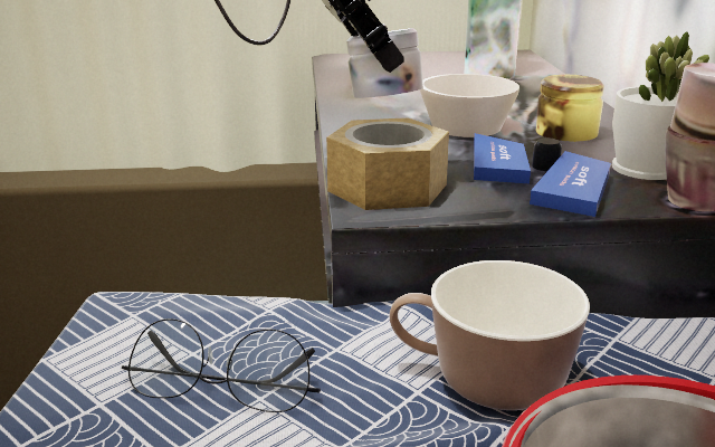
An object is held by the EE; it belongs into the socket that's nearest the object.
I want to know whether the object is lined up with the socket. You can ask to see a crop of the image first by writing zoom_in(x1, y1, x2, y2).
zoom_in(330, 60, 470, 200)
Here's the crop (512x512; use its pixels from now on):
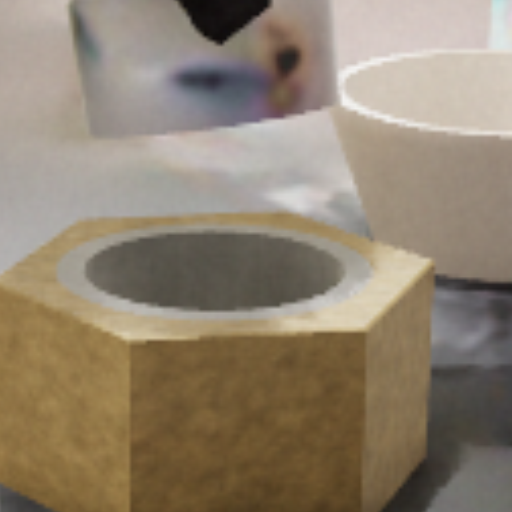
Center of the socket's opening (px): (214, 269)
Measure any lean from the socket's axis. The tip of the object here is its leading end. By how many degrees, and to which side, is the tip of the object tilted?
8° to the right
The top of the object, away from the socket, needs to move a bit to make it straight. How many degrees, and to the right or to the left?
8° to the right
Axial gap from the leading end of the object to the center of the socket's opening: 36.6 mm
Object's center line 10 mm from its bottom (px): (209, 74)
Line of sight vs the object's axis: 85 deg
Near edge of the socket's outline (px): (213, 311)
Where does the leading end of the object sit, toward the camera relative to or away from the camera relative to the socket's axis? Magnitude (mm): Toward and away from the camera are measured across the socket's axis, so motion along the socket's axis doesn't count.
Hard to tell from this view: probably between 2.0 mm toward and 12.0 mm away. A closer look or another angle would help.
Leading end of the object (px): (214, 117)
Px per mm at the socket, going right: 4.2
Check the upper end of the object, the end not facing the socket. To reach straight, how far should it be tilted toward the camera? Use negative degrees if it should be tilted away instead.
9°
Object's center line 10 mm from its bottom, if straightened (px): (214, 74)
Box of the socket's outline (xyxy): [83, 231, 344, 311]
